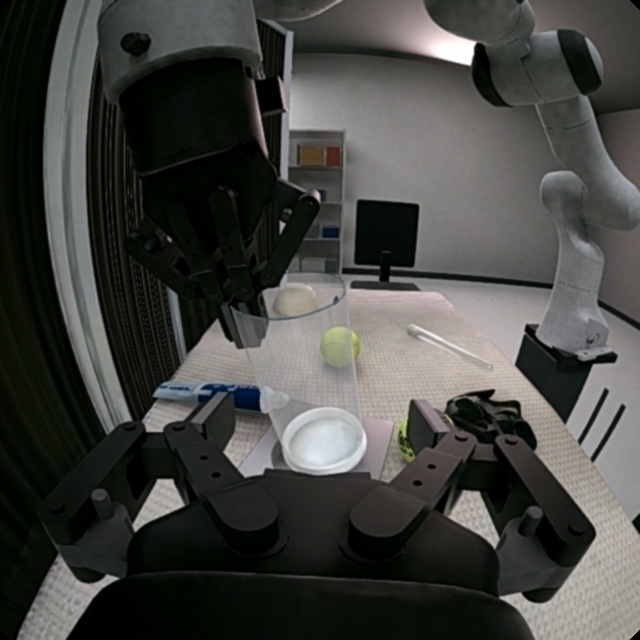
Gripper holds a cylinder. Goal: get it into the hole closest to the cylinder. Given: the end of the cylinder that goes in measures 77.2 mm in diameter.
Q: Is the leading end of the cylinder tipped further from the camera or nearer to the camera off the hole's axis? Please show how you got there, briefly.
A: Leading end at [324, 444]
50 mm back along its center line: [315, 407]
If it were straight, that would be at [326, 402]
The difference has a component of 3.9 px nearer to the camera
At about 0.75 px/mm, that's 3.9 / 0.75 = 5.2 mm
Its upper end leans asin(5.2 / 50) = 6° that way, so its leading end points further from the camera
Final answer: Further
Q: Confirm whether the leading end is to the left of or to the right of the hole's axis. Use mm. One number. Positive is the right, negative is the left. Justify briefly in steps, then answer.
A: Leading end at [324, 444], hole at [312, 454]
Gap along the axis ≈ 16.0 mm
Pushed straight in, it lands at [323, 456]
Its miss has a component of 11.1 px to the right
Scale that way ≈ 1.06 px/mm
Offset = 11.1 / 1.06 = 10.5 mm
Final answer: 10.5
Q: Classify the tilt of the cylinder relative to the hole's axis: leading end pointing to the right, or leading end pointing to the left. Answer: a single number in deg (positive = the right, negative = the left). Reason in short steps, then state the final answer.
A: Leading end at [324, 444]
50 mm back along its center line: [315, 407]
If it were straight, that would be at [326, 402]
The difference has a component of 10.5 px to the left
At about 1.23 px/mm, that's 10.5 / 1.23 = 8.5 mm
Its upper end leans asin(8.5 / 50) = 10° that way, so its leading end points to the right
Final answer: 10
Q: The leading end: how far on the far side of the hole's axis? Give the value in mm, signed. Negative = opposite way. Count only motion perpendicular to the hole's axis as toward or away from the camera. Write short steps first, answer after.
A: Leading end at [324, 444], hole at [312, 454]
Gap along the axis ≈ 16.0 mm
Pushed straight in, it lands at [323, 456]
Its miss has a component of 0.9 px nearer to the camera
Scale that way ≈ 0.76 px/mm
Offset = 0.9 / 0.76 = 1.2 mm
Final answer: -1.2
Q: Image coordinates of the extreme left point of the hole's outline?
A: [271, 452]
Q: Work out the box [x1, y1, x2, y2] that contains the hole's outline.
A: [271, 427, 354, 487]
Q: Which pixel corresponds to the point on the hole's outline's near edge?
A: [311, 487]
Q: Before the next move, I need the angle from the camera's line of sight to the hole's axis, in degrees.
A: 42
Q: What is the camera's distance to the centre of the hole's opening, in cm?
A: 30.1 cm
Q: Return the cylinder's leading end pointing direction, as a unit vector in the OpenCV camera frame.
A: [0.15, 0.87, 0.47]
